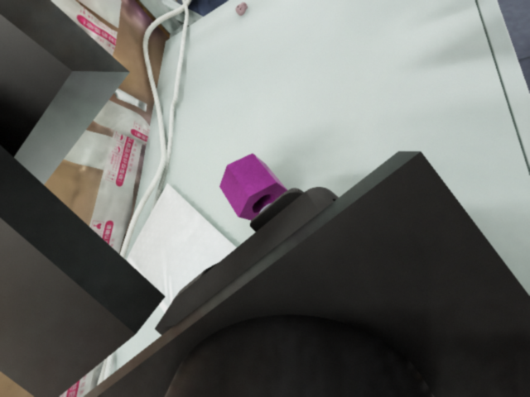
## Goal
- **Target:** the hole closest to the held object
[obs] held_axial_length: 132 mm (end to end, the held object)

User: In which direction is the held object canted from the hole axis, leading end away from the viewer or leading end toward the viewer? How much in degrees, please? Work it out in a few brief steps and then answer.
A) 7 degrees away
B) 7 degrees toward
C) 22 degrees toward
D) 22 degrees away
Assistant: If it were straight, the held object would be seen about 64° from end-on
It's seen about 71° from end-on
Its tail end leans 71 - 64 = 7° away from the viewer, so its leading end points toward the viewer
Final answer: B

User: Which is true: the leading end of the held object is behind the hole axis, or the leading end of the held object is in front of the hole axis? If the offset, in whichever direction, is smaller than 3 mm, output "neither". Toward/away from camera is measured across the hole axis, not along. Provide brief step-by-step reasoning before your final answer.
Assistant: Leading end at (266, 207), hole at (264, 203)
Gap along the axis ≈ 3.7 mm
Pushed straight in, it lands at (263, 203)
Its miss has a component of 0.1 px away from the viewer
Scale that way ≈ 0.6 px/mm
Offset = 0.1 / 0.6 = 0.2 mm
Final answer: neither
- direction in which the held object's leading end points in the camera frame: [-0.55, -0.76, 0.36]
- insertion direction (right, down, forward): [-0.52, -0.71, 0.47]
